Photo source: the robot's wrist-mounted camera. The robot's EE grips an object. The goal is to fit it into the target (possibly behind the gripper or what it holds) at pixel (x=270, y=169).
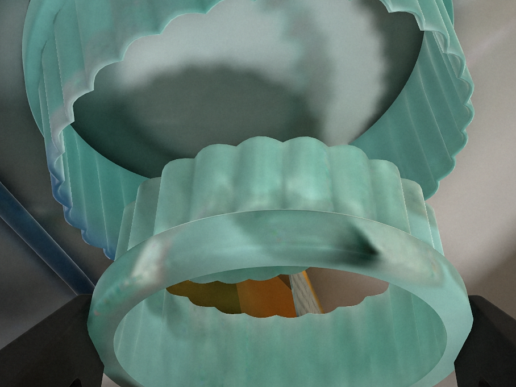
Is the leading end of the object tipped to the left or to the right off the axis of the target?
right
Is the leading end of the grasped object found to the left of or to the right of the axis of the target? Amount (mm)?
left, 2 mm
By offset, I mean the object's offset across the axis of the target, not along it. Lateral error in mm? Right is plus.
-2 mm
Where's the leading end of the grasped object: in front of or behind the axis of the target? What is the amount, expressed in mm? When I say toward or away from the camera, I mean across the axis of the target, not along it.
behind, 12 mm
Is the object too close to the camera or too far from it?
Too far
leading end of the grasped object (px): (278, 244)
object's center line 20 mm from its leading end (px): (280, 334)
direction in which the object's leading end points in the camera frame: [-0.02, -0.80, 0.60]
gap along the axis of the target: 9 mm
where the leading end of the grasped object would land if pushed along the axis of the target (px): (270, 208)
